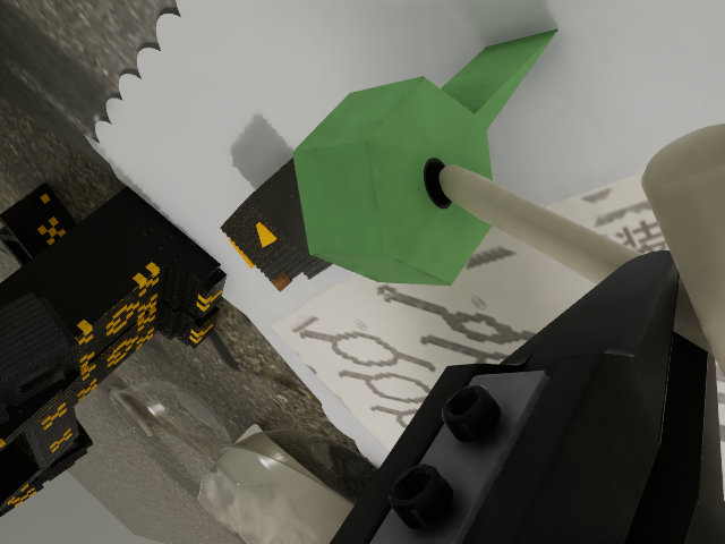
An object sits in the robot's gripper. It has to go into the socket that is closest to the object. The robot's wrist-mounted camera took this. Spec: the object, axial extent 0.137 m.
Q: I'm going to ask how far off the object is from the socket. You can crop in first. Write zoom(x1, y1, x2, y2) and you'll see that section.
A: zoom(370, 60, 630, 320)
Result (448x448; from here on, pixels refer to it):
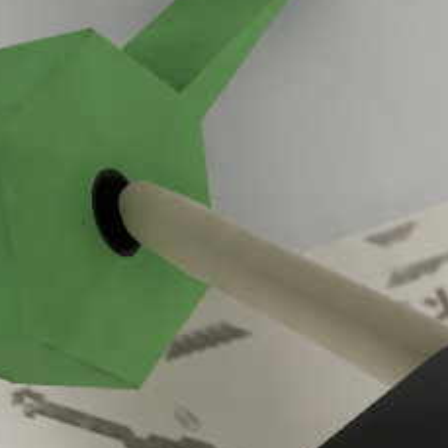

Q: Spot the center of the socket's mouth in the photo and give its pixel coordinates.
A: [118, 213]

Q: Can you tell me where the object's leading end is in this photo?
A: [137, 208]

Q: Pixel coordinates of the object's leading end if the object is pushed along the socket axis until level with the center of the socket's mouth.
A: [118, 210]

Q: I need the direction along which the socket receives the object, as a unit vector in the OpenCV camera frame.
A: [-0.69, -0.02, 0.72]

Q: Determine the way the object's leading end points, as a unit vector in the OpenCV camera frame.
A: [-0.17, -0.27, 0.95]

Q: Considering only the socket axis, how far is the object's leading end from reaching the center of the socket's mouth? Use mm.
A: 3.9 mm

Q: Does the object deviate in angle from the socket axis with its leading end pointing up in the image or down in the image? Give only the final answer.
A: up

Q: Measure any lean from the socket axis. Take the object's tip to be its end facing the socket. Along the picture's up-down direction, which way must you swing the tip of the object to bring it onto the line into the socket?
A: Downward

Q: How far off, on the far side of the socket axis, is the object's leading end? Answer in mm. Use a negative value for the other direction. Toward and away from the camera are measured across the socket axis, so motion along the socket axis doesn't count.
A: 0.2

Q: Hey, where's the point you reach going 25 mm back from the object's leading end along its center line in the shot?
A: [187, 234]

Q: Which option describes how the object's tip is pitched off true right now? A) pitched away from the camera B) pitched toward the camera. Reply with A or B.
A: A

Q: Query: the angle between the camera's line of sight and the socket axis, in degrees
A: 50

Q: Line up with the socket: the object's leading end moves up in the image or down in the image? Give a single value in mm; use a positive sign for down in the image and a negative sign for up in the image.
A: 0.5

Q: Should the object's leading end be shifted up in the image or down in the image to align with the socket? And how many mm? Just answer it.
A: 0.5 mm down

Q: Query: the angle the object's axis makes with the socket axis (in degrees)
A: 36
